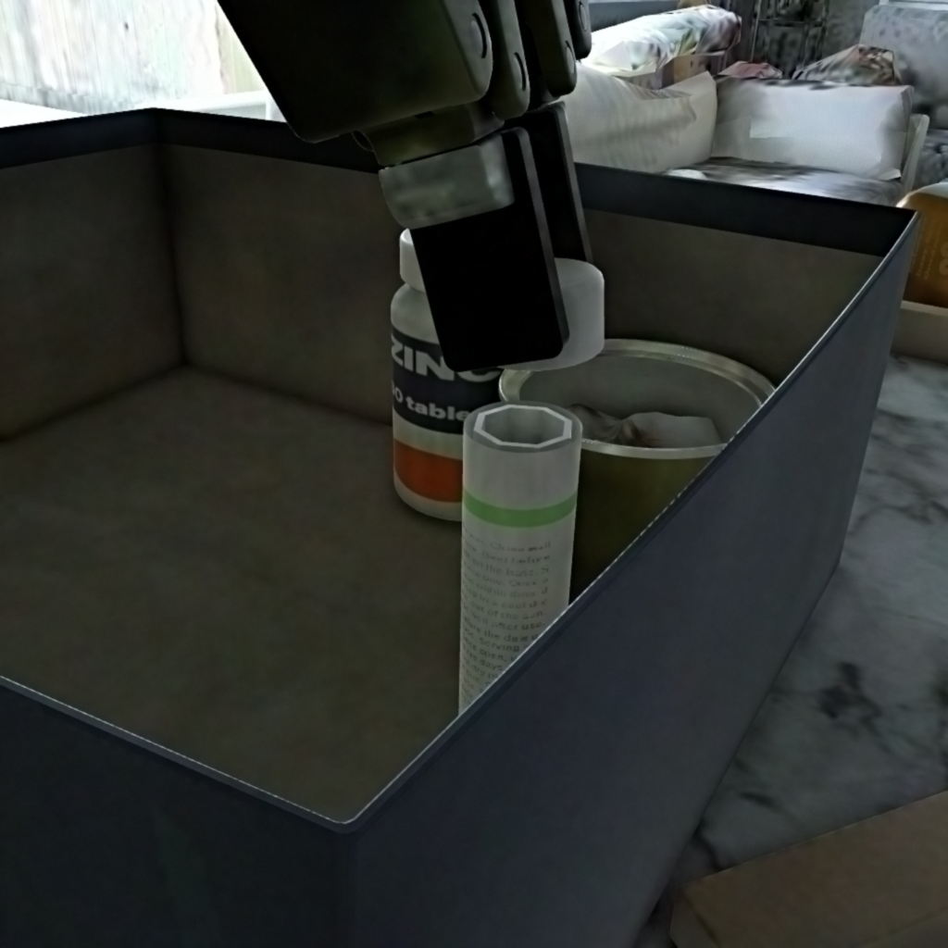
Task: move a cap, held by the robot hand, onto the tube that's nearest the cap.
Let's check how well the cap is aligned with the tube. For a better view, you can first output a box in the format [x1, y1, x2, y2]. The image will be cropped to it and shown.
[450, 250, 640, 440]
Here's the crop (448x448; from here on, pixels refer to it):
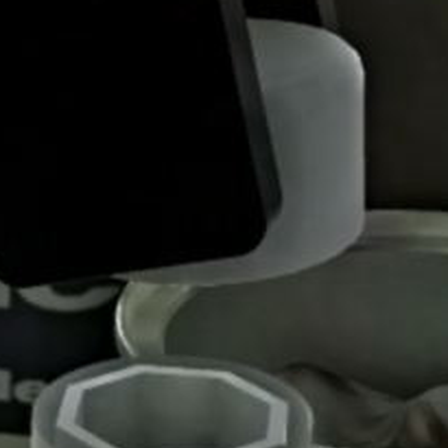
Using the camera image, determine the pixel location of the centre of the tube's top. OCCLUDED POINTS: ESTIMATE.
(172, 413)
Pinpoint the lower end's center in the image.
(211, 229)
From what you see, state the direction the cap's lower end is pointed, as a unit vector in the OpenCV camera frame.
[0.06, 0.89, 0.46]
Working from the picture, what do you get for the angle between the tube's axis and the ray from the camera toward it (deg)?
65°
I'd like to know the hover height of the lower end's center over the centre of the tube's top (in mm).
15.3 mm
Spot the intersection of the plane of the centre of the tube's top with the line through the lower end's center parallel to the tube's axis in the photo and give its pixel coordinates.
(201, 406)
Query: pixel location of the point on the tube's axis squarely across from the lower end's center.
(181, 235)
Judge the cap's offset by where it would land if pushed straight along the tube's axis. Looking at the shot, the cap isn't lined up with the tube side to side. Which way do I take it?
Left
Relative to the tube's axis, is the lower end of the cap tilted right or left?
right
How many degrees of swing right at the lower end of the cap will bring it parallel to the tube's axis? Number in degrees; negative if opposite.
-5
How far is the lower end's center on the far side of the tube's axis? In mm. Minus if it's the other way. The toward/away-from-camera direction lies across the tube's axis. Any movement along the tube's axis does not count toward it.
1.7
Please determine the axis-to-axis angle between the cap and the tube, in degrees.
5°
